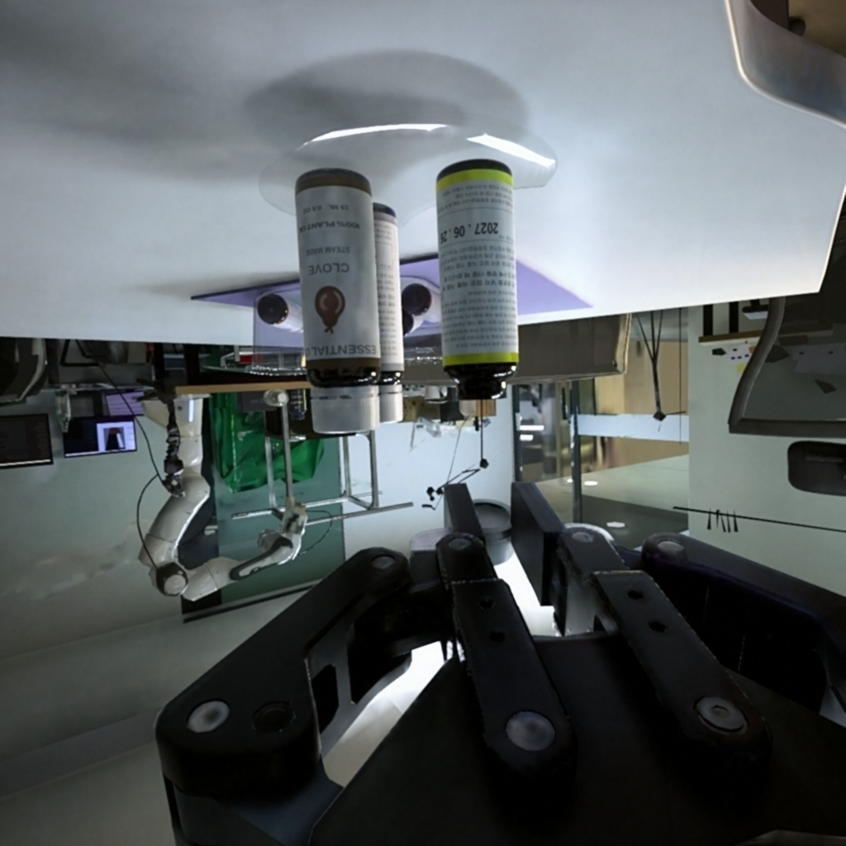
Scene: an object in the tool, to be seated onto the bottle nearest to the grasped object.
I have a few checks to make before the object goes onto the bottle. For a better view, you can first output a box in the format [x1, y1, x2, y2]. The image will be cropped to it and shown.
[360, 370, 600, 610]
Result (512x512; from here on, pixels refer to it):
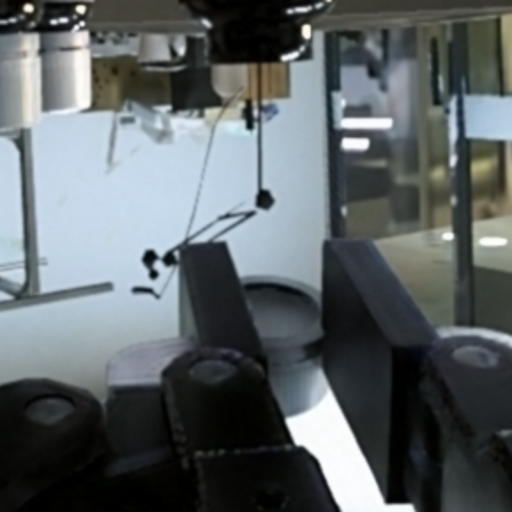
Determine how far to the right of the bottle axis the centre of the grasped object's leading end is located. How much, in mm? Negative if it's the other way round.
-0.2
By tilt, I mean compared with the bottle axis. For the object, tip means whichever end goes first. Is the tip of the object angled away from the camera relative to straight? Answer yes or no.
no
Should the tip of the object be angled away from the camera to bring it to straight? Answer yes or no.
yes
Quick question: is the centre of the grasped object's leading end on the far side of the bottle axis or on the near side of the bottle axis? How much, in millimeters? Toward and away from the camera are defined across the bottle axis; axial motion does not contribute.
Can't tell exactly from this view: probably between 6.0 mm to the near side and 23.0 mm to the far side. A closer look or another angle would help.
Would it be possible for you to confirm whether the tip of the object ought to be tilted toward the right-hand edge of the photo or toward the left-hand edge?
It ought to be tilted toward the left-hand edge.
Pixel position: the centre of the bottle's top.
[259, 61]
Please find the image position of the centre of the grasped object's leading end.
[267, 308]
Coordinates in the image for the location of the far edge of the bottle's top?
[259, 59]
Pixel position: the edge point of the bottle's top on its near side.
[259, 63]
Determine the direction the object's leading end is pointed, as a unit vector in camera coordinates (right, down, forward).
[-0.01, -0.93, -0.37]
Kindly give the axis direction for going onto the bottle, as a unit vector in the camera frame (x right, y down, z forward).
[-0.04, -1.00, -0.08]
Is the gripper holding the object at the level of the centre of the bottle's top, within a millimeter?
no
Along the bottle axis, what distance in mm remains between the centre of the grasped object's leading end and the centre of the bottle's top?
39.3 mm
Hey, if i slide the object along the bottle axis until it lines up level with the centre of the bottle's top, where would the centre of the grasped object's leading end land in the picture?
[258, 60]
